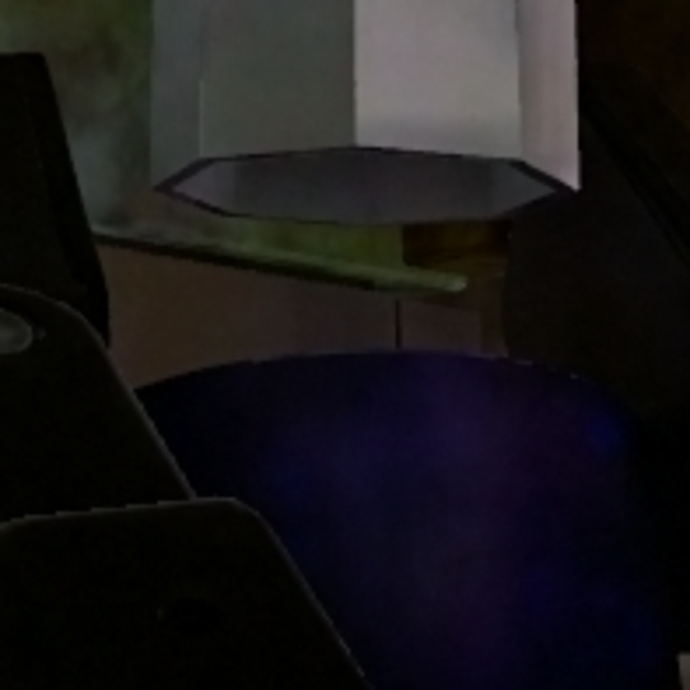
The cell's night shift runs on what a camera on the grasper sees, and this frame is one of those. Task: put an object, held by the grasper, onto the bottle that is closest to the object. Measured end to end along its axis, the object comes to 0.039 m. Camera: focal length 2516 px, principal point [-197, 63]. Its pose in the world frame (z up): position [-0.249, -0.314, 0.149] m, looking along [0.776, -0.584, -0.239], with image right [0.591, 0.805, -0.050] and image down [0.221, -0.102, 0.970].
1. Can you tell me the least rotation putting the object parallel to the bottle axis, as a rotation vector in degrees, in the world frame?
[11, 11, 0]
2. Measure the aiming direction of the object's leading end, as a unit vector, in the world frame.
[0.19, -0.18, -0.96]
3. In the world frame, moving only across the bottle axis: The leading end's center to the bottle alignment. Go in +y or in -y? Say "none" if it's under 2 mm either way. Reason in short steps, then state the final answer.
Move right ≈ 1.3 mm, along [0.41, 0.91, 0.00]
Move away from the camera ≈ -10.7 mm, along [0.91, -0.41, 0.00]
y: 1.3 × 0.91 + -10.7 × -0.41 = 5.6 mm
So: +y
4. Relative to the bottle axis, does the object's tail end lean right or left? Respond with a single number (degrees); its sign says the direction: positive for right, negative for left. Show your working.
Leading end at [339, 458]
10 mm back along its center line: [354, 622]
If it were straight, that would be at [339, 629]
The difference has a component of 15.1 px right
At about 17.53 px/mm, that's 15.1 / 17.53 = 0.9 mm
Its tail end leans asin(0.9 / 10) = 5° that way, so its leading end points left
So: 5
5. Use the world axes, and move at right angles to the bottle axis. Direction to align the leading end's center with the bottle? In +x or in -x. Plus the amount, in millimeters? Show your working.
Move right ≈ 1.3 mm, along [0.41, 0.91, 0.00]
Move away from the camera ≈ -10.7 mm, along [0.91, -0.41, 0.00]
x: 1.3 × 0.41 + -10.7 × 0.91 = -9.2 mm
So: 9.2 mm -x
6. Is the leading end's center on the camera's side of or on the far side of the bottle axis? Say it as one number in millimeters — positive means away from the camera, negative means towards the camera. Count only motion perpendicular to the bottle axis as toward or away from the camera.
10.7
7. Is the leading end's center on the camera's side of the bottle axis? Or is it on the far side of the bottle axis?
far side
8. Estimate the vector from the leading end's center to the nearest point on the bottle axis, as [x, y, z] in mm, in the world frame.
[-9.2, 5.6, 0.0]
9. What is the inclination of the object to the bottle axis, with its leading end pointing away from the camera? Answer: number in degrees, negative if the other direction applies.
14
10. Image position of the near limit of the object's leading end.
[330, 346]
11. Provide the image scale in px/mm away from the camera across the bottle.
3.4
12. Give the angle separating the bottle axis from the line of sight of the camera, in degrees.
79
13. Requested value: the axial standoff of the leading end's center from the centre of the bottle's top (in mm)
14.2
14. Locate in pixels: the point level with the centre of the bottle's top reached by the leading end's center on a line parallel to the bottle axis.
[339, 223]
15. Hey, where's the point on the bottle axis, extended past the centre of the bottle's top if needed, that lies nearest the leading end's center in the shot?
[362, 440]
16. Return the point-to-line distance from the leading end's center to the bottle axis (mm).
10.7
